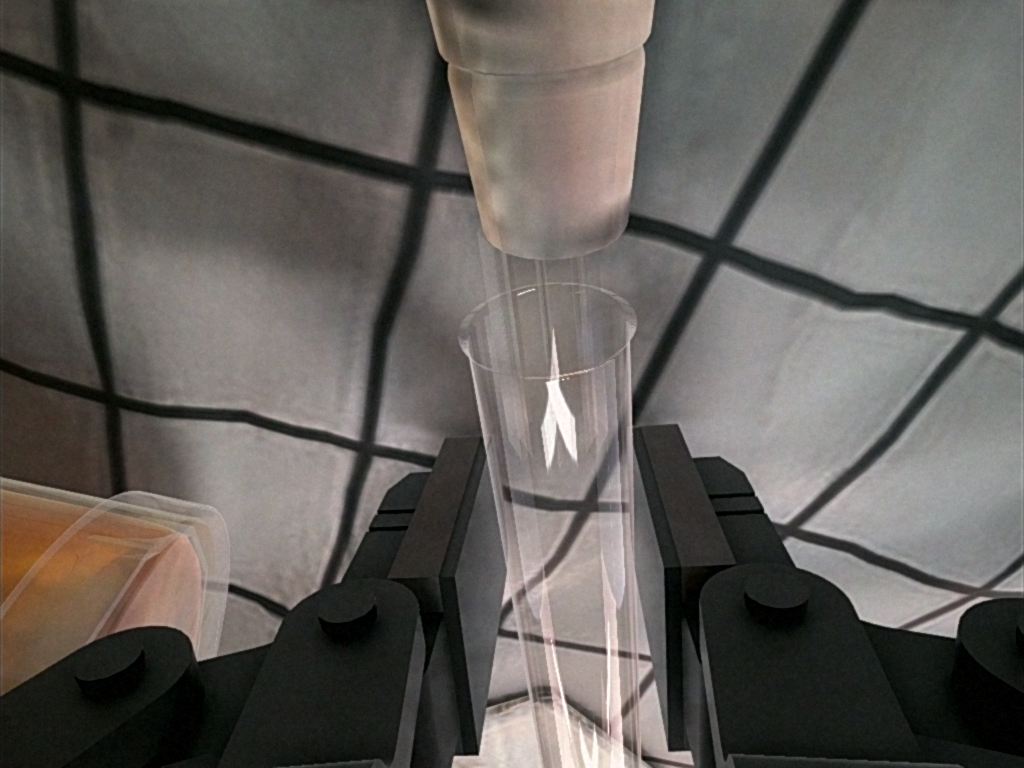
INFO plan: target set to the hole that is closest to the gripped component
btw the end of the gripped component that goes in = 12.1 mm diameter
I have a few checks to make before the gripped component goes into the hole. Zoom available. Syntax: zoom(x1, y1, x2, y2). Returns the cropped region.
zoom(310, 90, 700, 480)
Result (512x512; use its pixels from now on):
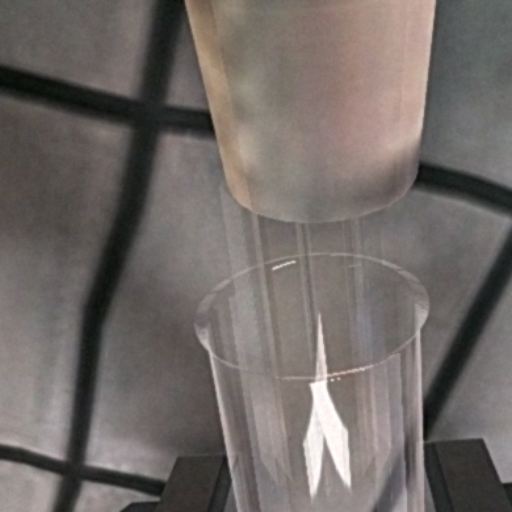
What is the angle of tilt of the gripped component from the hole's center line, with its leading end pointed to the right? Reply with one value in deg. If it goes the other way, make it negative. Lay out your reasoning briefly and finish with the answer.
Leading end at [297, 176]
30 mm back along its center line: [326, 458]
If it were straight, that would be at [318, 442]
The difference has a component of 6.3 px to the right
At about 9.93 px/mm, that's 6.3 / 9.93 = 0.6 mm
Its rear end leans asin(0.6 / 30) = 1° that way, so its leading end points to the left
So: -1
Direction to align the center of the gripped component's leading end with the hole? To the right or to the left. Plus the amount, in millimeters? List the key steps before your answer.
Leading end at [297, 176], hole at [321, 176]
Gap along the axis ≈ 1.4 mm
Pushed straight in, it lands at [296, 161]
Its miss has a component of 24.2 px to the left
Scale that way ≈ 12.55 px/mm
Offset = 24.2 / 12.55 = 1.9 mm
So: 1.9 mm right
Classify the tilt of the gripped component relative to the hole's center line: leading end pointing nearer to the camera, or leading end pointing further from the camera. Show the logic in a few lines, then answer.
Leading end at [297, 176]
30 mm back along its center line: [326, 458]
If it were straight, that would be at [318, 442]
The difference has a component of 17.8 px nearer to the camera
At about 6.89 px/mm, that's 17.8 / 6.89 = 2.6 mm
Its rear end leans asin(2.6 / 30) = 5° that way, so its leading end points further from the camera
So: further
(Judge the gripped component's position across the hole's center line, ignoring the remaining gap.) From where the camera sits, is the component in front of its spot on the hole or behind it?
behind
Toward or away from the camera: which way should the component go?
Toward the camera
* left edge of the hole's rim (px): [237, 184]
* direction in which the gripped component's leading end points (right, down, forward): [-0.11, -0.81, -0.57]
